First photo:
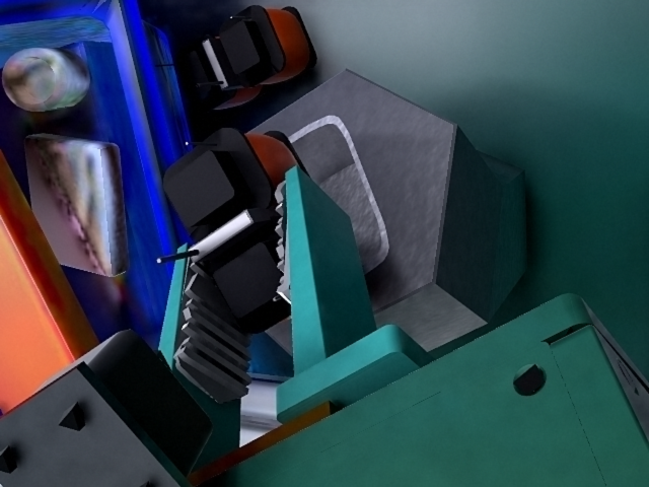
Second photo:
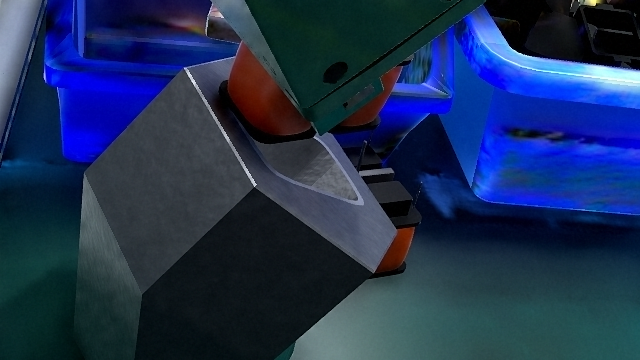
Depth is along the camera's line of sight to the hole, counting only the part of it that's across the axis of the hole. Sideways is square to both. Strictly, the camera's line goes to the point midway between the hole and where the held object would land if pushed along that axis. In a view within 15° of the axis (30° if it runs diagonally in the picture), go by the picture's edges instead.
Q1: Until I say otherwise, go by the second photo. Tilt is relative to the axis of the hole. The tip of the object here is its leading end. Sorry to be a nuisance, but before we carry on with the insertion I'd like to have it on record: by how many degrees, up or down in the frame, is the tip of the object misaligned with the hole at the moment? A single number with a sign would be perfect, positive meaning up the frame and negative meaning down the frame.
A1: -18°
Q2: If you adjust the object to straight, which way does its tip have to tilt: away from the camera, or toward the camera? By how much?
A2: Toward the camera, 20 degrees
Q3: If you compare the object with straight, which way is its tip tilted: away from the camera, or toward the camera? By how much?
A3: Away from the camera, 20 degrees
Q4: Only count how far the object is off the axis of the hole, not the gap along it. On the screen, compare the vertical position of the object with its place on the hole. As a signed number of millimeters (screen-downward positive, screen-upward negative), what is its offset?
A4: -11 mm
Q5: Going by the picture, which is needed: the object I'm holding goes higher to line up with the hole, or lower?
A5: lower
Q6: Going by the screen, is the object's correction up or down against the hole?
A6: The correction is down on the screen.
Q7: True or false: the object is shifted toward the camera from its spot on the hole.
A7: True
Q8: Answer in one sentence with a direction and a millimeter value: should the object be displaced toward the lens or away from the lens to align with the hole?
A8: It should be displaced 2 mm away from the lens.
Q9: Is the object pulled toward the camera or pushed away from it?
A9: pulled
